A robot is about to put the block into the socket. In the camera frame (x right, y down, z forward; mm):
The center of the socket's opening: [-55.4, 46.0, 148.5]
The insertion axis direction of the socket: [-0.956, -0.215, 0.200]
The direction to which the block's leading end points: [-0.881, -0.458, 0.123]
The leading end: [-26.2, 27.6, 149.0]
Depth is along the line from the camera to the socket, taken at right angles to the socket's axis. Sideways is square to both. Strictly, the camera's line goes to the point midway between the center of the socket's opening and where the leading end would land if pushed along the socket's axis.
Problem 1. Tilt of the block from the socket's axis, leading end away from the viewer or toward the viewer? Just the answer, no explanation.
Toward
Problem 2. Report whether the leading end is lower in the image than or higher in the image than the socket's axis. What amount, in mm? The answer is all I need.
Higher, 25 mm
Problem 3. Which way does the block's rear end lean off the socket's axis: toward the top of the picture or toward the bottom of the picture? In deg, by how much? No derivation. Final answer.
Down, 13°
